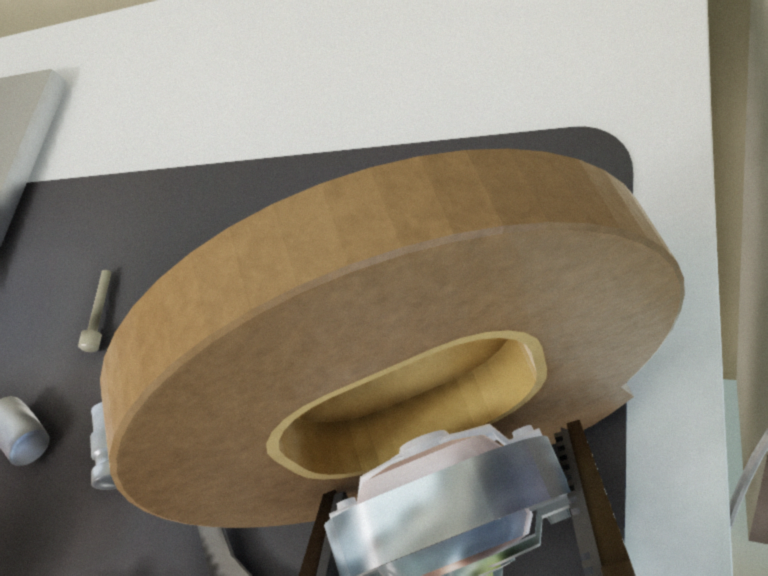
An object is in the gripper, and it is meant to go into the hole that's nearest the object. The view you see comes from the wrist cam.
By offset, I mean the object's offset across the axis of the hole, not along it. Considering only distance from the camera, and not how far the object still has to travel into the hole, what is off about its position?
It is too far from the camera
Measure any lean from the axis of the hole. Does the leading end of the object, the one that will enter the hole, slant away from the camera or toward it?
toward
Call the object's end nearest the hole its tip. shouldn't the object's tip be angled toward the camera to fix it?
no
